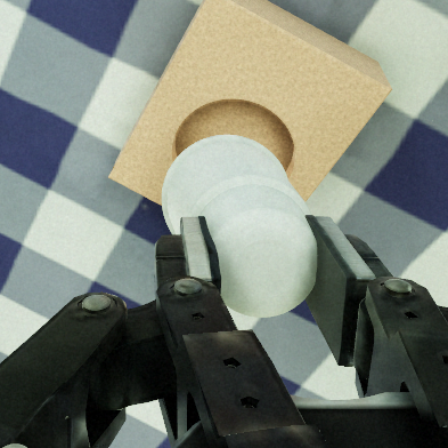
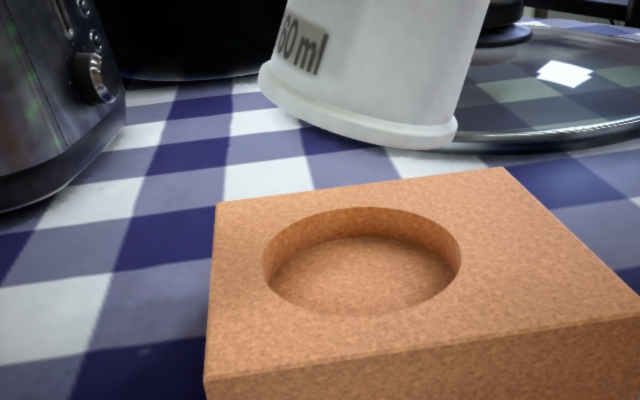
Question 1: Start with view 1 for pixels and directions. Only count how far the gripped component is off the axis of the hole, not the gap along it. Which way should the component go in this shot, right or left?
It should go right.
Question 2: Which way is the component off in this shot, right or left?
It's off to the left.
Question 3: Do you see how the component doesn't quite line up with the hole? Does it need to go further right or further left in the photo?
It needs to go further right.
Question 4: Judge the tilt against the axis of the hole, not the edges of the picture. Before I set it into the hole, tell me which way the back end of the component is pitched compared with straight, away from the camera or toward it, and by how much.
Toward the camera by 17°
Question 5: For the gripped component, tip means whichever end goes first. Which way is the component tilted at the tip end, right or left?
Left
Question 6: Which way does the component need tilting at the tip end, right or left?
Right
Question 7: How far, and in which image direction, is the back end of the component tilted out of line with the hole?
10° to the right
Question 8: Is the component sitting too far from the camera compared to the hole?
No
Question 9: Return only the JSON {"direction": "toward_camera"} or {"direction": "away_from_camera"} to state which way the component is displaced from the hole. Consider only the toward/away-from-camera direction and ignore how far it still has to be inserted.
{"direction": "toward_camera"}
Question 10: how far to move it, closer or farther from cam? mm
farther, 1.9 mm
